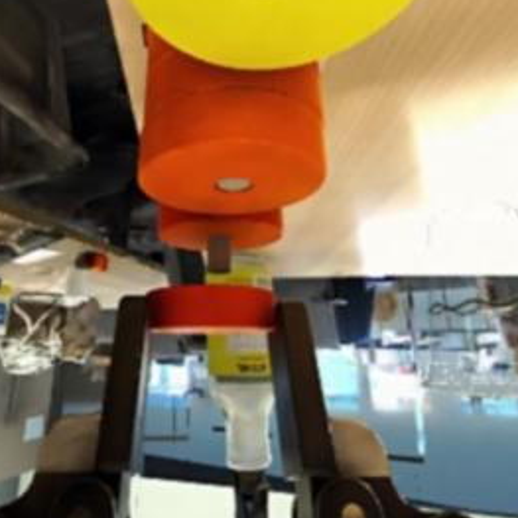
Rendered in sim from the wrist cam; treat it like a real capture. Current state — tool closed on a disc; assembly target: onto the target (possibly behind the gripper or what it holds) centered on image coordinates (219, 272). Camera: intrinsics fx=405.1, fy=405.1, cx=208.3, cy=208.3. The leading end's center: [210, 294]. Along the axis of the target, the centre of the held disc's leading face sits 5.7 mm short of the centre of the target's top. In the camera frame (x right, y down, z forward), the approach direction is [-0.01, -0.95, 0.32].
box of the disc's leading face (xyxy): [145, 283, 274, 301]
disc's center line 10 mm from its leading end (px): [210, 330]
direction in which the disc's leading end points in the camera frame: [0.00, -0.94, 0.33]
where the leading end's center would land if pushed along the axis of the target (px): [210, 274]
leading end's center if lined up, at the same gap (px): [219, 292]
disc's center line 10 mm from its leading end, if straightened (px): [210, 330]

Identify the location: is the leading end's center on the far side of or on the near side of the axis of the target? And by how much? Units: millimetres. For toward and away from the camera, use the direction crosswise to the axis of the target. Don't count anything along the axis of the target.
Unclear from this view: somewhere between 1.0 mm to the near side and 13.0 mm to the far side. A closer look or another angle would help.

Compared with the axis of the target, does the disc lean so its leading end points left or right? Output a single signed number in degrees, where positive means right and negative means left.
0

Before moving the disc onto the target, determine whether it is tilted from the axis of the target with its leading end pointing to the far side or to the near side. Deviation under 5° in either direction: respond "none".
none
